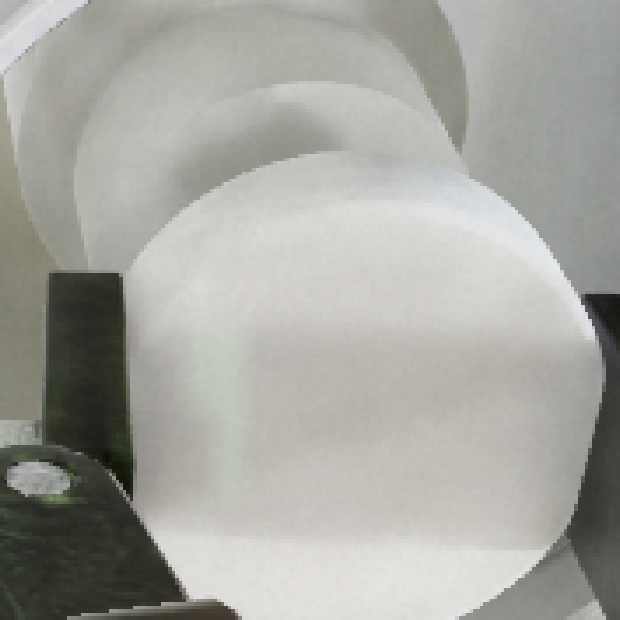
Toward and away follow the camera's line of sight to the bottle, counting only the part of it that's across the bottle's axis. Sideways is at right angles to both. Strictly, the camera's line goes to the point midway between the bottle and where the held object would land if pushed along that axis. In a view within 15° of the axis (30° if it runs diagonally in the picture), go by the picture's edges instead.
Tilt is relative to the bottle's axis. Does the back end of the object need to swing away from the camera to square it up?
Yes

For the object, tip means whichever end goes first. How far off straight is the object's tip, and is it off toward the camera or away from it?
12°, away from the camera

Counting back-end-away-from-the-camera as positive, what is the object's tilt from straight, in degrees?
-12 degrees

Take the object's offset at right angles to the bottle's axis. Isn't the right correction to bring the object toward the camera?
Yes

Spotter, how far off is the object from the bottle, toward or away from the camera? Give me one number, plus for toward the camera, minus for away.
-3 mm

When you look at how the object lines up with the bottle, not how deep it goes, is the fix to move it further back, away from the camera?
No
